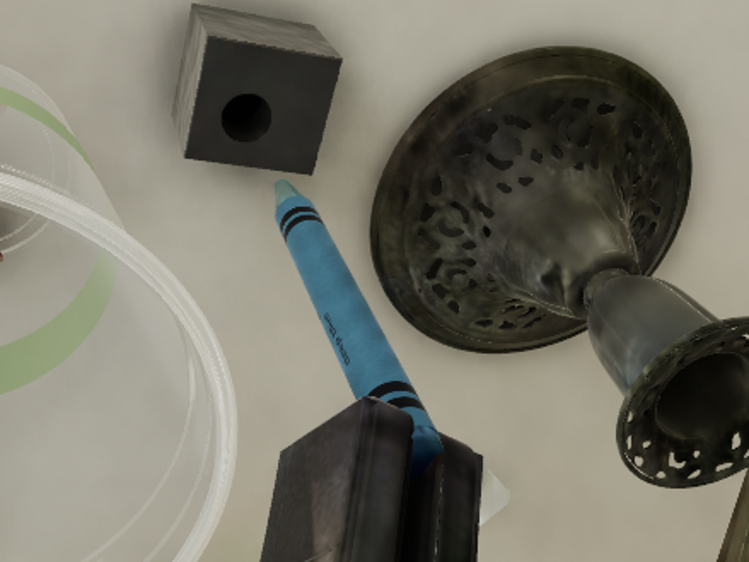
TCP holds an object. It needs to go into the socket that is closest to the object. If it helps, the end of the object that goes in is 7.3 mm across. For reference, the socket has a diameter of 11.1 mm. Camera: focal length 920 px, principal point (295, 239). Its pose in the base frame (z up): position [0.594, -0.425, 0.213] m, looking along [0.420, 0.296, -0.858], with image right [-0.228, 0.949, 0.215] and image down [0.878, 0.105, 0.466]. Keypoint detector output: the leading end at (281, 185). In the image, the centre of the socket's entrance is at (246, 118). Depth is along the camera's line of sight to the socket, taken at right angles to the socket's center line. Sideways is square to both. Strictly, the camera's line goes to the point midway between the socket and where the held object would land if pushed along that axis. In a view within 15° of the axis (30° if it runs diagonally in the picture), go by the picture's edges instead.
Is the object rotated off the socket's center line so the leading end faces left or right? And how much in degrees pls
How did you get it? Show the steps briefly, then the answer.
Leading end at (281, 185)
50 mm back along its center line: (350, 324)
If it were straight, that would be at (347, 322)
The difference has a component of 1.5 px right
At about 6.56 px/mm, that's 1.5 / 6.56 = 0.2 mm
Its rear end leans asin(0.2 / 50) = 0° that way
=> 0°

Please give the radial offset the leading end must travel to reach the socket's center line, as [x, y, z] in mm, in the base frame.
[-5.2, -4.2, 0.0]

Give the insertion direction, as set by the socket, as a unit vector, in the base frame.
[0.00, 0.00, -1.00]

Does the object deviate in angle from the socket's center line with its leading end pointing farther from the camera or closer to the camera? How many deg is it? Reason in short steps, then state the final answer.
Leading end at (281, 185)
50 mm back along its center line: (350, 324)
If it were straight, that would be at (347, 322)
The difference has a component of 2.7 px farther from the camera
At about 5.27 px/mm, that's 2.7 / 5.27 = 0.5 mm
Its rear end leans asin(0.5 / 50) = 1° that way, so its leading end points closer to the camera
=> 1° closer

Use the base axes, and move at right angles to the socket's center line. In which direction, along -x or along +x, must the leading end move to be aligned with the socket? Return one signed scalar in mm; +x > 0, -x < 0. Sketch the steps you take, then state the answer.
Move right ≈ -0.3 mm, along [-0.59, 0.81, 0.00]
Move farther from the camera ≈ -6.7 mm, along [0.81, 0.59, 0.00]
x: -0.3 × -0.59 + -6.7 × 0.81 = -5.3 mm
=> -5.3

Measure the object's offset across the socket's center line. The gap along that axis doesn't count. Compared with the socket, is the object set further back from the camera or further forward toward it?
Further back

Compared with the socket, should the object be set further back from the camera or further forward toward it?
Further forward
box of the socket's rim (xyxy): [221, 93, 271, 142]
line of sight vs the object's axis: 28°
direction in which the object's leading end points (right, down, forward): [-0.22, -0.47, 0.85]
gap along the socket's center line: 22.5 mm
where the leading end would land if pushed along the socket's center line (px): (260, 143)
